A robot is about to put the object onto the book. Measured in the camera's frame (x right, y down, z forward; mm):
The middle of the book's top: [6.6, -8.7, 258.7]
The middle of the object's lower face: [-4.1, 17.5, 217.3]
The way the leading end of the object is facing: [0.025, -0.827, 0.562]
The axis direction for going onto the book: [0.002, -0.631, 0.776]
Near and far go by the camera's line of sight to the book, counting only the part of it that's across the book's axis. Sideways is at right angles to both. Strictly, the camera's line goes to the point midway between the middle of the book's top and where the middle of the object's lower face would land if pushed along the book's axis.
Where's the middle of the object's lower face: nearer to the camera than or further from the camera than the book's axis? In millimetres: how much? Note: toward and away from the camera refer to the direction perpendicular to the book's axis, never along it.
nearer, 6 mm
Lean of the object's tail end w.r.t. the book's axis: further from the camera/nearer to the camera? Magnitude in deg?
further, 17°
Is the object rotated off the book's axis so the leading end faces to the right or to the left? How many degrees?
right, 1°
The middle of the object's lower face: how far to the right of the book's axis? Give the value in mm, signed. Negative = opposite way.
-11
